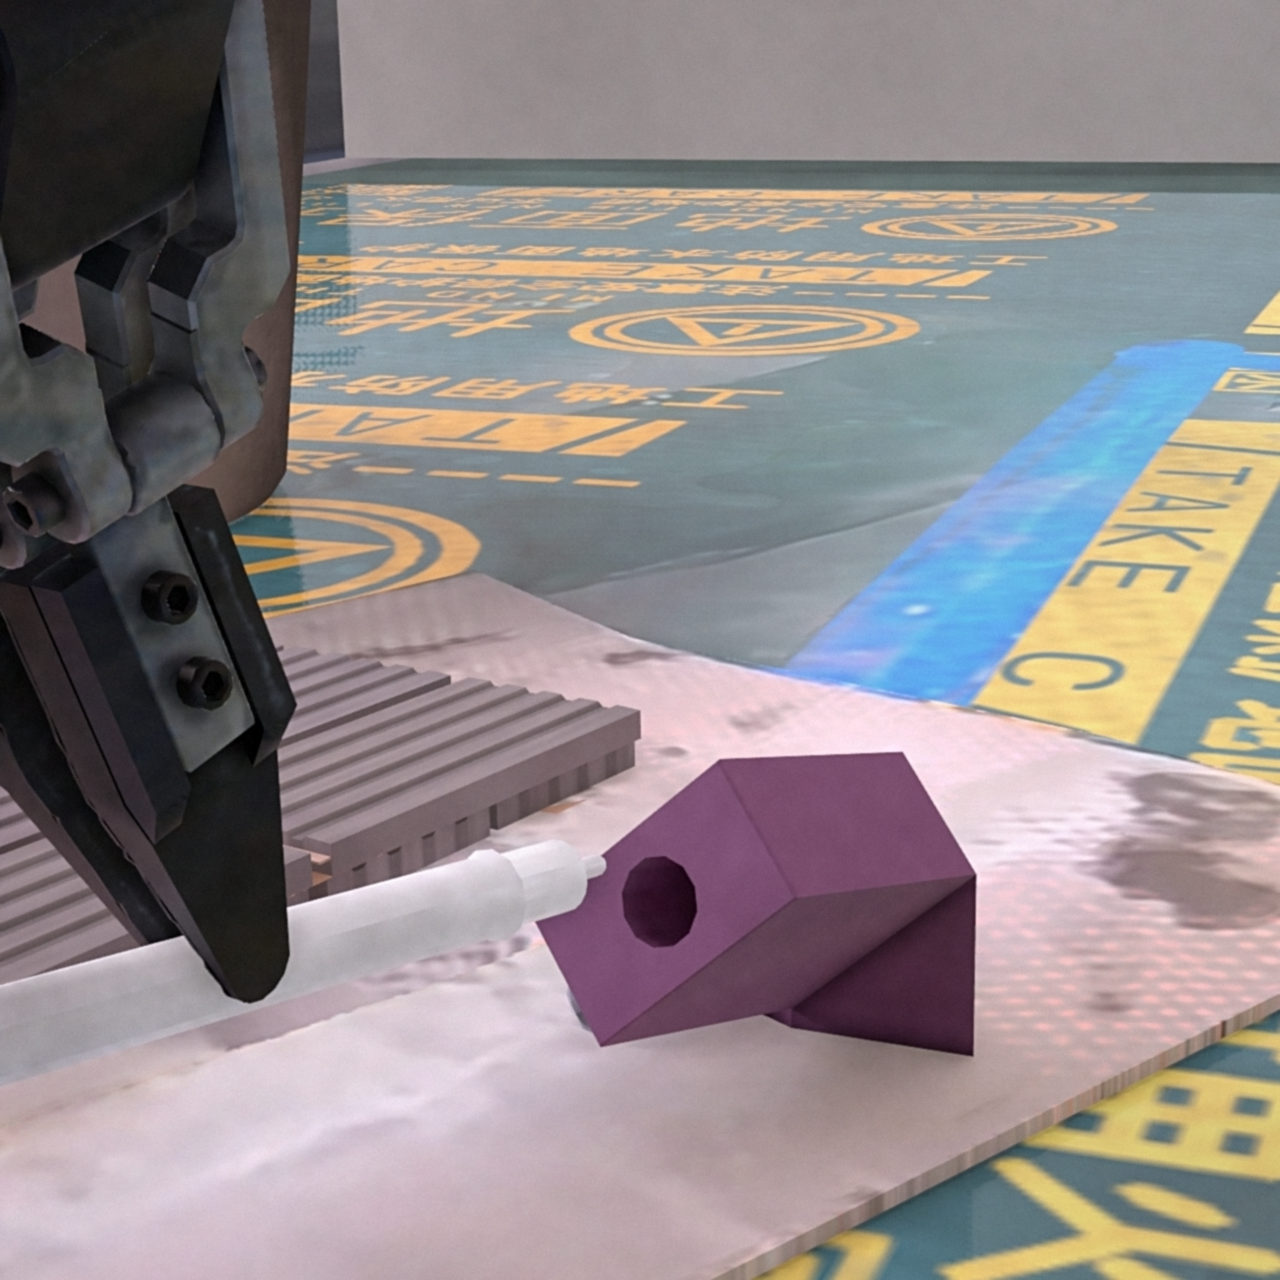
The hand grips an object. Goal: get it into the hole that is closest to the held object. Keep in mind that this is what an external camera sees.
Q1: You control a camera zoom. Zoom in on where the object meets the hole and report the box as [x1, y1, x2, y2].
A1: [390, 660, 820, 1090]
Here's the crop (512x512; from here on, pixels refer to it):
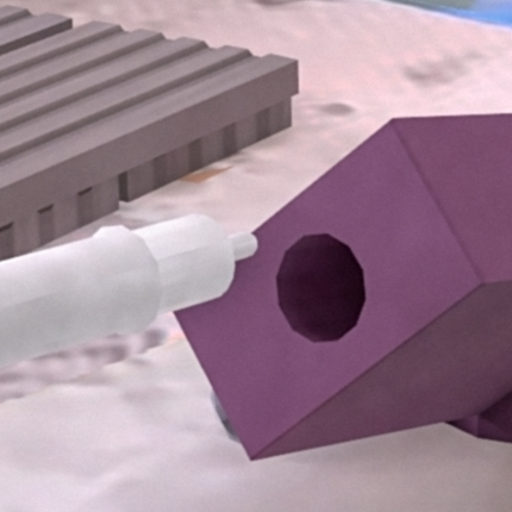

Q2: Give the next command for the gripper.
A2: Swing the object's rear end 7° up in the image and 6° toward the camera, pivoting on its leading end. Move the object 6.0 mm down in the image and 1.8 mm away from the camera. Then guide it straight in.

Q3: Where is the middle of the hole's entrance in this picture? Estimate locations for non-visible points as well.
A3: [320, 288]

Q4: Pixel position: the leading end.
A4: [253, 242]

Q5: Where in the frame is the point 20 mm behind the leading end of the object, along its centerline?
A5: [128, 277]

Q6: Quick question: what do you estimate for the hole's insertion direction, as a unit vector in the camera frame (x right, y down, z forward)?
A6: [0.58, 0.02, 0.81]

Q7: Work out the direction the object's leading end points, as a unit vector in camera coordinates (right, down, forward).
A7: [0.65, -0.12, 0.75]

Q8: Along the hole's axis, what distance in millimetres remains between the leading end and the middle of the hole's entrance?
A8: 14.3 mm

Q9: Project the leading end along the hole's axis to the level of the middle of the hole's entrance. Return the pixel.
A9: [327, 234]
